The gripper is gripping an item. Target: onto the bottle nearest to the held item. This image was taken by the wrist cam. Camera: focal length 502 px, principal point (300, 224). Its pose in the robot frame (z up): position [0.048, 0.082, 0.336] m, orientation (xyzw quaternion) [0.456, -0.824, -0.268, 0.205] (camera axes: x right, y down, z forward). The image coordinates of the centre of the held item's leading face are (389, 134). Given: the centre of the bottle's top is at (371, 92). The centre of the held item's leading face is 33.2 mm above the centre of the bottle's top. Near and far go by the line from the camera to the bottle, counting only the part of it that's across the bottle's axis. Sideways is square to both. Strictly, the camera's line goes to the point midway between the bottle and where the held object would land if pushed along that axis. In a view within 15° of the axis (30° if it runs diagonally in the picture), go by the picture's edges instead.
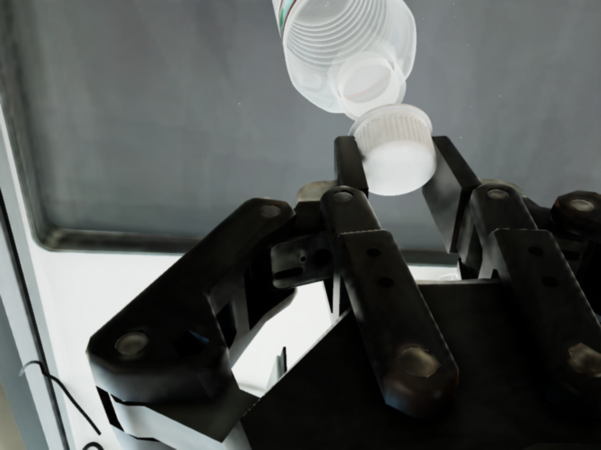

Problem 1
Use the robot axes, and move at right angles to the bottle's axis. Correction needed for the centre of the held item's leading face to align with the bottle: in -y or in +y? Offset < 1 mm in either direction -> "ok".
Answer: ok
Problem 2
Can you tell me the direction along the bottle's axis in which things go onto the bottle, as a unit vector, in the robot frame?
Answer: [0.00, 0.00, -1.00]
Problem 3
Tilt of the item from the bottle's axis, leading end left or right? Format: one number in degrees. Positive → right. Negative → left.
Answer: 10
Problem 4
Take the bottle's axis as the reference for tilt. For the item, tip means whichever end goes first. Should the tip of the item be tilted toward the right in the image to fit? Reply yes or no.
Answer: no
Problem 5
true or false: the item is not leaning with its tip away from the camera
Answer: true
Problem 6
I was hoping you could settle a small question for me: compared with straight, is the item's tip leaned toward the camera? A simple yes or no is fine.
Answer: Yes
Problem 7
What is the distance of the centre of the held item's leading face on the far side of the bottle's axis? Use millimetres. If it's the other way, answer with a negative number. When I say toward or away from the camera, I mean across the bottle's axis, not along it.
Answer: -1
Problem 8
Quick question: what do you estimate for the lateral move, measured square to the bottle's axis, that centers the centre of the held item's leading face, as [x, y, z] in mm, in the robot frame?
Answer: [-0.6, -0.5, 0.0]
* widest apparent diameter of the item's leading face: 85 px
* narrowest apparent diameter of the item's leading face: 58 px
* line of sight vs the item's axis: 46 degrees
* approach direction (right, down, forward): [-0.09, -0.63, 0.77]
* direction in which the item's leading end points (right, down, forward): [-0.03, -0.81, 0.58]
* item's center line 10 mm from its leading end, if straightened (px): (396, 150)
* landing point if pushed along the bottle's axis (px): (369, 91)
